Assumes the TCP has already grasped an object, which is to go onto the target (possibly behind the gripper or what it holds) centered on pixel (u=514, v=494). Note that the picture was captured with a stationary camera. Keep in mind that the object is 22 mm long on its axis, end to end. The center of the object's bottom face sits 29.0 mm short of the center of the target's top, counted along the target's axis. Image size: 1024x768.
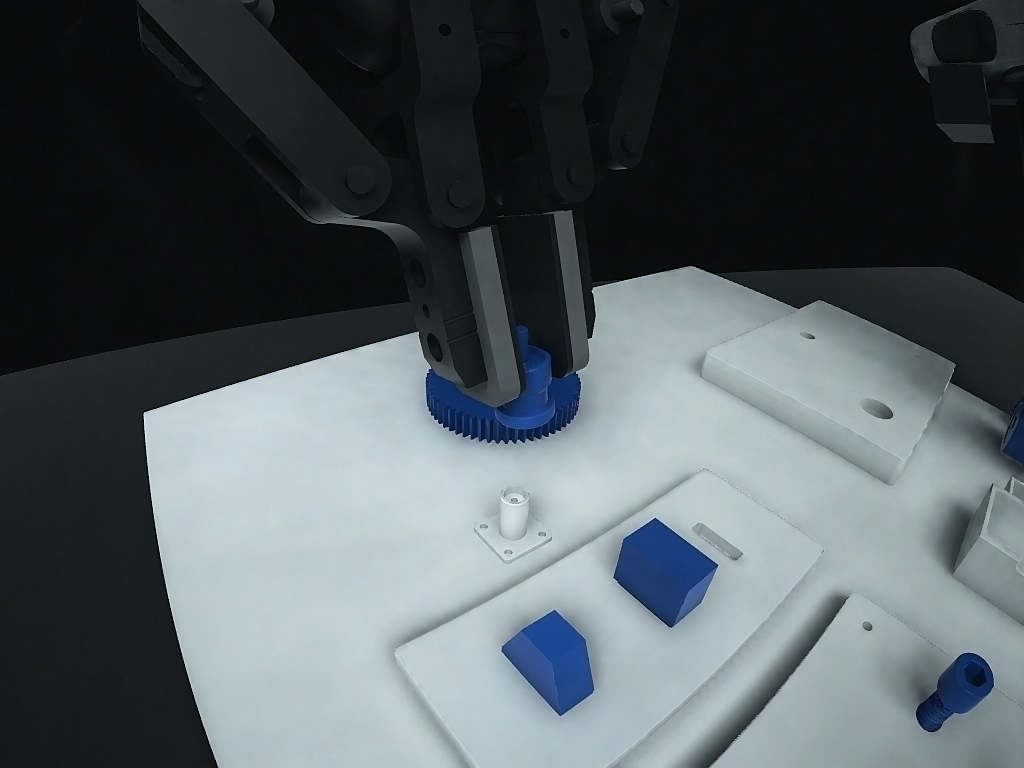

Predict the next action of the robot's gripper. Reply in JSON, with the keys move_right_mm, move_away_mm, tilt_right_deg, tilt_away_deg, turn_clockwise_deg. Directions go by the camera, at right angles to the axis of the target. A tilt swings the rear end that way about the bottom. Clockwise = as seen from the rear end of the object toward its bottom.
{"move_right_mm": -1.4, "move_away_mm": 2.2, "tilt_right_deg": 6, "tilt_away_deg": 0, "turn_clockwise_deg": 0}
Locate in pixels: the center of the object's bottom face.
[524, 413]
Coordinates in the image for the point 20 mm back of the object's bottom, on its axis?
[520, 338]
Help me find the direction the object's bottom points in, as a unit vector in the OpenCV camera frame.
[0.06, 0.86, 0.51]
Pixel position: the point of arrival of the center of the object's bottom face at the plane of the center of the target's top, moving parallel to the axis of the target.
[519, 500]
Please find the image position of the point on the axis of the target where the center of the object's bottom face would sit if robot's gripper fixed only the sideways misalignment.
[519, 407]
